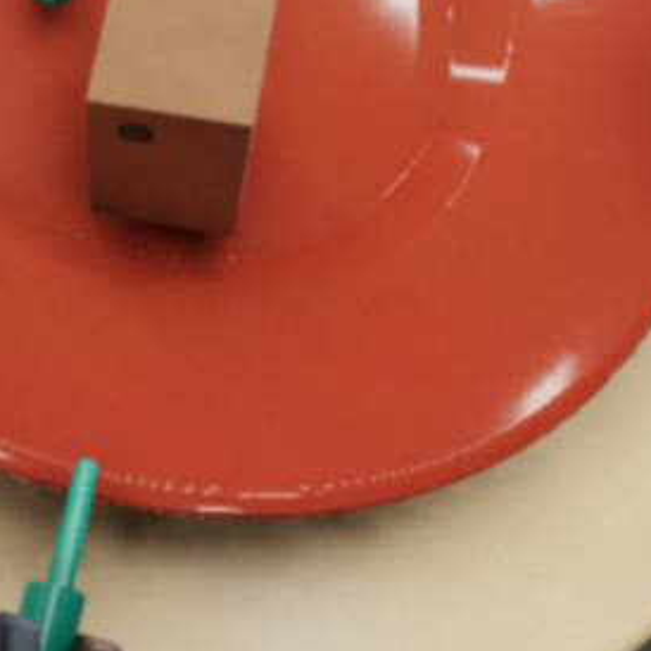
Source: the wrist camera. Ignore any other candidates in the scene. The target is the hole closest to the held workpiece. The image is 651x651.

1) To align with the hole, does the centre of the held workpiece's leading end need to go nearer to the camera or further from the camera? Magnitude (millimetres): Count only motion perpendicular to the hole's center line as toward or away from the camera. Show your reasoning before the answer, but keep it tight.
Leading end at (88, 460), hole at (135, 132)
Gap along the axis ≈ 64.5 mm
Pushed straight in, it lands at (159, 116)
Its miss has a component of 20.4 px nearer to the camera
Scale that way ≈ 3.49 px/mm
Offset = 20.4 / 3.49 = 5.8 mm
Answer: Further, 5.8 mm
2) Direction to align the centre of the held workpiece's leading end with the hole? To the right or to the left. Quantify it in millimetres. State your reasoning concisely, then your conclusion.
Leading end at (88, 460), hole at (135, 132)
Gap along the axis ≈ 64.5 mm
Pushed straight in, it lands at (159, 116)
Its miss has a component of 21.0 px to the right
Scale that way ≈ 5.75 px/mm
Offset = 21.0 / 5.75 = 3.7 mm
Answer: Left, 3.7 mm
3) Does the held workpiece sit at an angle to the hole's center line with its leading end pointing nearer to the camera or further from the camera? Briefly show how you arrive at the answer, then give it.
Leading end at (88, 460)
20 mm back along its center line: (60, 581)
If it were straight, that would be at (63, 580)
The difference has a component of 1.5 px further from the camera
At about 1.78 px/mm, that's 1.5 / 1.78 = 0.8 mm
Its tail end leans asin(0.8 / 20) = 2° that way, so its leading end points nearer to the camera
Answer: Nearer
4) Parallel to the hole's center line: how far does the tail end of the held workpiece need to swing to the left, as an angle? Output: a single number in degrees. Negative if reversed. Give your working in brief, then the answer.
Leading end at (88, 460)
20 mm back along its center line: (60, 581)
If it were straight, that would be at (63, 580)
The difference has a component of 2.6 px to the left
At about 6.55 px/mm, that's 2.6 / 6.55 = 0.4 mm
Its tail end leans asin(0.4 / 20) = 1° that way, so its leading end points to the right
Answer: -1
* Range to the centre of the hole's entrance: 24.3 cm
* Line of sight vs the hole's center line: 55°
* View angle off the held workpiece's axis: 71°
